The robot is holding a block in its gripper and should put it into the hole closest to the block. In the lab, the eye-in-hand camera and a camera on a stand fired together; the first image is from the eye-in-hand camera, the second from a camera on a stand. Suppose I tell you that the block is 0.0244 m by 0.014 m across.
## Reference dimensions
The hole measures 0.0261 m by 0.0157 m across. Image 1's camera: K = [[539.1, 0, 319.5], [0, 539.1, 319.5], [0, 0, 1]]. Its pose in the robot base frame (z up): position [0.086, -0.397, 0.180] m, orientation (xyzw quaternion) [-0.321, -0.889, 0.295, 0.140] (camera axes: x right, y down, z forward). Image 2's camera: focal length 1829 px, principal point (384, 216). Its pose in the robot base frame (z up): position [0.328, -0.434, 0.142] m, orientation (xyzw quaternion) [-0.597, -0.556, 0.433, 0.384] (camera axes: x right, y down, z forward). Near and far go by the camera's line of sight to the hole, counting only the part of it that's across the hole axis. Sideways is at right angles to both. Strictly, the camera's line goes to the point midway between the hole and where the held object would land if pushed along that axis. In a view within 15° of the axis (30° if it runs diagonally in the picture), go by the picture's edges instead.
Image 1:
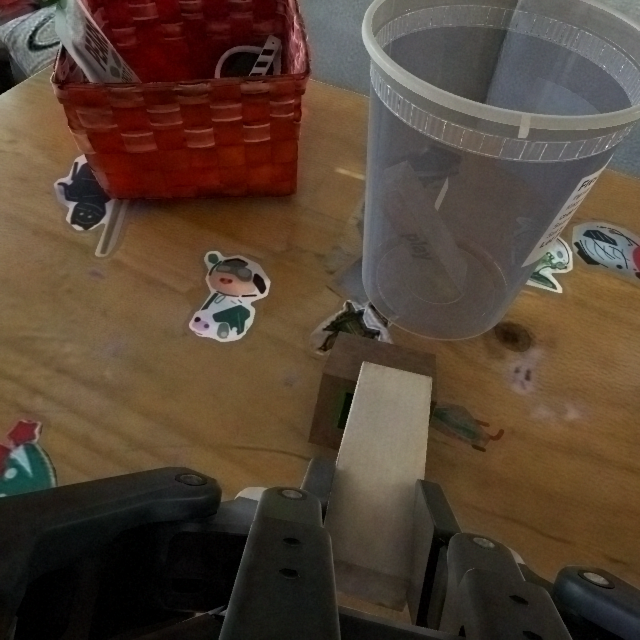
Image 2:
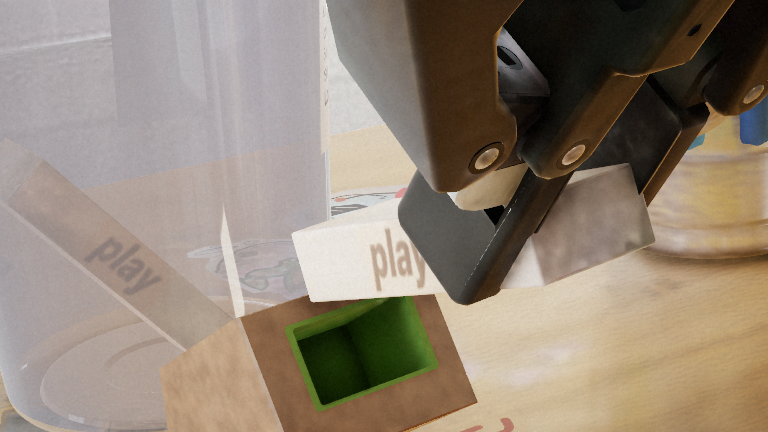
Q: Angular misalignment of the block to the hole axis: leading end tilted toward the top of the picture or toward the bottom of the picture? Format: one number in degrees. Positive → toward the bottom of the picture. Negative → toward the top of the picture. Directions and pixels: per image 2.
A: -13
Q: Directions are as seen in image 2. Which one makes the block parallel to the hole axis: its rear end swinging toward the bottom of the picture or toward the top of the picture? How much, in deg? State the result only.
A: up, 13 degrees
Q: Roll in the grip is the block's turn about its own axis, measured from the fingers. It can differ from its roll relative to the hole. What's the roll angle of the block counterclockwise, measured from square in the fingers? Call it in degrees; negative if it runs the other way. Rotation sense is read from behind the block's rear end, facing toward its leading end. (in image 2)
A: +1
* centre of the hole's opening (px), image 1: (374, 418)
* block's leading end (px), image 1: (393, 383)
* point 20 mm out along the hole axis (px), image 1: (369, 448)
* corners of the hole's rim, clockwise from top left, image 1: (344, 391), (414, 409), (403, 445), (336, 427)
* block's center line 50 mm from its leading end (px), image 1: (373, 497)
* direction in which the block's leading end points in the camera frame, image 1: [0.22, -0.53, 0.82]
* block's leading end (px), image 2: (352, 249)
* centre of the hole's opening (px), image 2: (363, 347)
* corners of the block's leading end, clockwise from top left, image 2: (289, 233), (393, 198), (412, 266), (309, 303)
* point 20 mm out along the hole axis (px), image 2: (410, 322)
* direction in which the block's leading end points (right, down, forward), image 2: [-0.52, 0.07, 0.85]
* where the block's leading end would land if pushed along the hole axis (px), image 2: (342, 256)
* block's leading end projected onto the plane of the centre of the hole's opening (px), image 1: (394, 378)
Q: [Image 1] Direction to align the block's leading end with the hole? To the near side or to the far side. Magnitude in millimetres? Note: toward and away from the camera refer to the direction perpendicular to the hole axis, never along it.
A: far side, 18 mm
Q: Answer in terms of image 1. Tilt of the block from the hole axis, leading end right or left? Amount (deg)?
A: right, 1 degree
